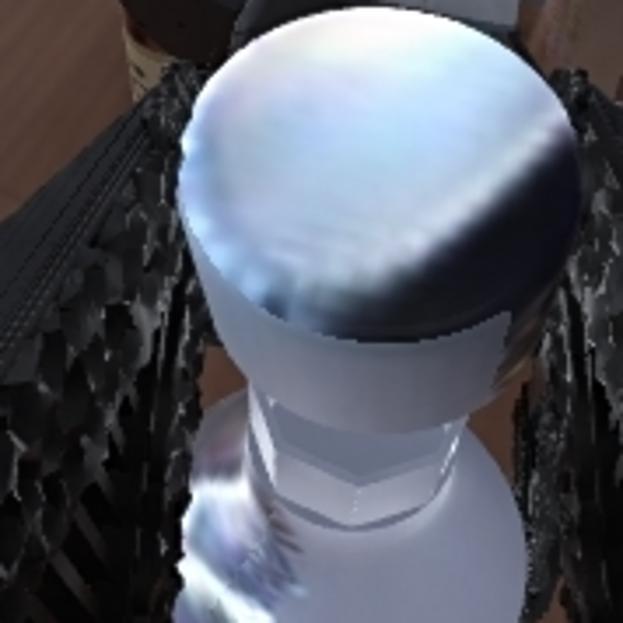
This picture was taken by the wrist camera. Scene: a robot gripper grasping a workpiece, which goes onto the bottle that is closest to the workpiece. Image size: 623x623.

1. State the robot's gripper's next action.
Tilt the workpiece's top 4.0 deg right and 2.2 deg to the far side, pivoting on its lower end. Shift the workpiece 3 mm to the far side. Then slide it straight on.
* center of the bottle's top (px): [361, 379]
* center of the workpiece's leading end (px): [378, 276]
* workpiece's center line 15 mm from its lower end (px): [377, 199]
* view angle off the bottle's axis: 23.8 deg
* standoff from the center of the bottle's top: 34 mm
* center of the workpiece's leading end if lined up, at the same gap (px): [379, 249]
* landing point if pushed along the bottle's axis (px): [360, 401]
